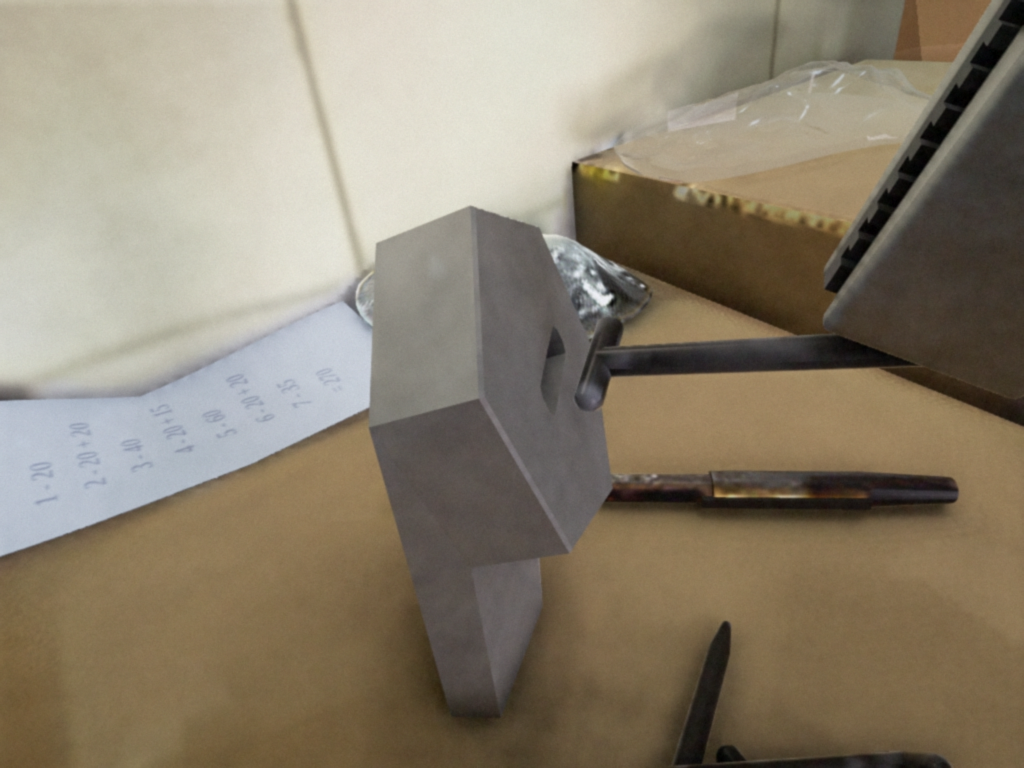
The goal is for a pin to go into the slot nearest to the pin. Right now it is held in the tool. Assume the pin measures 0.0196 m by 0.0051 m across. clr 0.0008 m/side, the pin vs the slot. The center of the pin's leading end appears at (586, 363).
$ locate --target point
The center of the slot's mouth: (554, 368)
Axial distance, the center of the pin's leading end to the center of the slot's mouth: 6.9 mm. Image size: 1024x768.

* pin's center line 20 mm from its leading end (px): (709, 357)

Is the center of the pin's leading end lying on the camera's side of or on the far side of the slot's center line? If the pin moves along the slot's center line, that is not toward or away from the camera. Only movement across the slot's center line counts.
camera's side

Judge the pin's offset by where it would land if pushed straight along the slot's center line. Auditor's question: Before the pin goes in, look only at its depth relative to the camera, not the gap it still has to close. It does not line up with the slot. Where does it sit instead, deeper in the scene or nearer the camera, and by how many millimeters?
Nearer the camera, 3 mm
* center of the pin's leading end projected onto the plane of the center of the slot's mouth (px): (549, 373)
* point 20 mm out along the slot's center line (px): (665, 338)

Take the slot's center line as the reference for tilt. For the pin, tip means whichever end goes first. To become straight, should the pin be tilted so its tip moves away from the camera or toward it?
It should be tilted so its tip moves toward the camera.

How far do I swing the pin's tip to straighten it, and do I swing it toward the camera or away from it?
7.3°, toward the camera

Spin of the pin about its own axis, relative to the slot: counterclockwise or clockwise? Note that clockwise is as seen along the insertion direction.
counterclockwise

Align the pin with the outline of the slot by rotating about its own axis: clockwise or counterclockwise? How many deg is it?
9.3 degrees clockwise

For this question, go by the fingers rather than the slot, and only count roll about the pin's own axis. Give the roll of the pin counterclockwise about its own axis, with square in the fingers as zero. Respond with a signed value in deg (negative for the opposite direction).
+10.1

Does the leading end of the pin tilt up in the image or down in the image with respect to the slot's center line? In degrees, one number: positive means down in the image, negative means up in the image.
-11.6

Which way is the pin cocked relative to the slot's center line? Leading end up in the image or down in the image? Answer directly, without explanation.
up
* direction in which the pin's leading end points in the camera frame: [-0.88, 0.03, 0.48]
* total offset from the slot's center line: 3 mm
